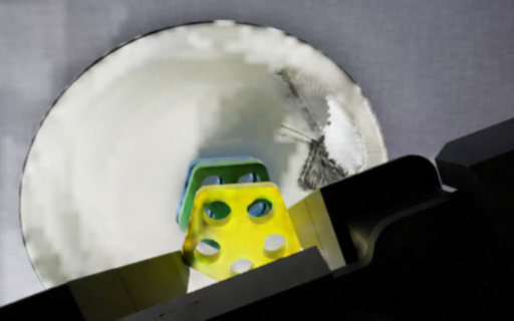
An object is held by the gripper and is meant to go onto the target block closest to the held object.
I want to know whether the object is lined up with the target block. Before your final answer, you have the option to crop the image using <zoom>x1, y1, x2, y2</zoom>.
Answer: <zoom>160, 141, 340, 321</zoom>
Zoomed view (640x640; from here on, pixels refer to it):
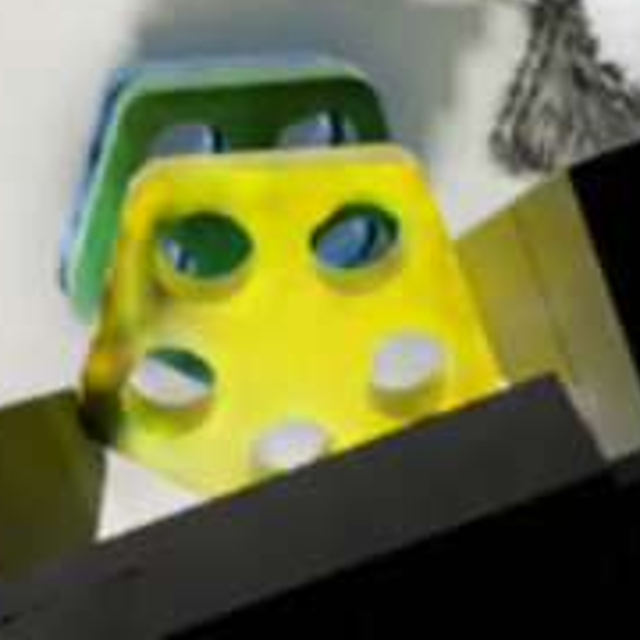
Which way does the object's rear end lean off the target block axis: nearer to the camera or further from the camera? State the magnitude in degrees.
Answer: 6.9 degrees nearer
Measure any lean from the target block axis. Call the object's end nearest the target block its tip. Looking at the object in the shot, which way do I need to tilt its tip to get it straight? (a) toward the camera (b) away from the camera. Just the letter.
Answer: a
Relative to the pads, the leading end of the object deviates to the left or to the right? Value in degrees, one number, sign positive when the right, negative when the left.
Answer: 0.0
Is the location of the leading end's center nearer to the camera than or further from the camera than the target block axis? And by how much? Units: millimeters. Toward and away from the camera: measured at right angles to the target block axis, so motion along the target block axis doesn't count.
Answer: 3.3 mm further
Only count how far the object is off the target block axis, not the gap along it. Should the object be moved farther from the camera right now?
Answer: No
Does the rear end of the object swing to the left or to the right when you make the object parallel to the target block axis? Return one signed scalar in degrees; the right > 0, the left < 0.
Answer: 7.6
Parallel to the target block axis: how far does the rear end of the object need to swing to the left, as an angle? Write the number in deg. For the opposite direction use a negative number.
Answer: -7.6
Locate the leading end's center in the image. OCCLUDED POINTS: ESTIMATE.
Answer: (285, 319)
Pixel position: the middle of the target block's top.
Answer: (254, 238)
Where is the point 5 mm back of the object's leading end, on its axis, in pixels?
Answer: (287, 337)
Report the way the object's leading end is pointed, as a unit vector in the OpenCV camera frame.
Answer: [-0.09, -0.24, 0.97]
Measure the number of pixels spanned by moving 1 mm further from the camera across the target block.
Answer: 6.2
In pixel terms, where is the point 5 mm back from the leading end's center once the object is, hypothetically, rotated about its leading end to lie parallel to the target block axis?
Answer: (293, 339)
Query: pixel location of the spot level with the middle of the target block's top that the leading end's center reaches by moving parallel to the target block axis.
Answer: (260, 257)
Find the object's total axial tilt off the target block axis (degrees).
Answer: 10.3
